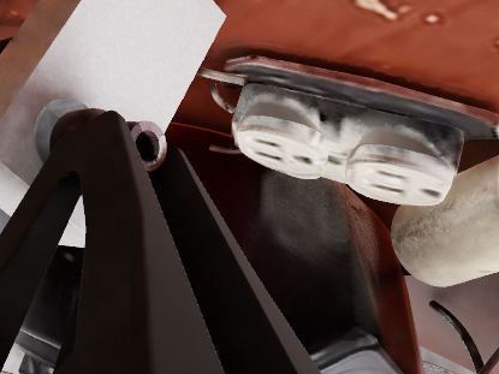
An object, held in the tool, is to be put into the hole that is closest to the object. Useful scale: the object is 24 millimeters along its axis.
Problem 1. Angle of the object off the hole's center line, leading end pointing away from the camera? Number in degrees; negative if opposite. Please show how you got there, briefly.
Leading end at (76, 146)
20 mm back along its center line: (135, 148)
If it were straight, that would be at (133, 141)
The difference has a component of 0.9 px farther from the camera
At about 3.88 px/mm, that's 0.9 / 3.88 = 0.2 mm
Its tail end leans asin(0.2 / 20) = 1° that way, so its leading end points closer to the camera
=> -1

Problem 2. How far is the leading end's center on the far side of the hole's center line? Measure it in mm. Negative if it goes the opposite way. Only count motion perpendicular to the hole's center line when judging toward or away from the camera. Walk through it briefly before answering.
Leading end at (76, 146), hole at (69, 139)
Gap along the axis ≈ 1.7 mm
Pushed straight in, it lands at (71, 146)
Its miss has a component of 1.1 px farther from the camera
Scale that way ≈ 3.7 px/mm
Offset = 1.1 / 3.7 = 0.3 mm
=> 0.3

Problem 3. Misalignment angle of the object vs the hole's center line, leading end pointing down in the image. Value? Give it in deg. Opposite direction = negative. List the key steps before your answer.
Leading end at (76, 146)
20 mm back along its center line: (135, 148)
If it were straight, that would be at (133, 141)
The difference has a component of 7.2 px down in the image
At about 5.05 px/mm, that's 7.2 / 5.05 = 1.4 mm
Its tail end leans asin(1.4 / 20) = 4° that way, so its leading end points up in the image
=> -4
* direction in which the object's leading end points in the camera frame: [-0.62, 0.04, 0.79]
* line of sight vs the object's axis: 36°
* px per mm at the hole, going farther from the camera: 3.7
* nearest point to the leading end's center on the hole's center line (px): (74, 138)
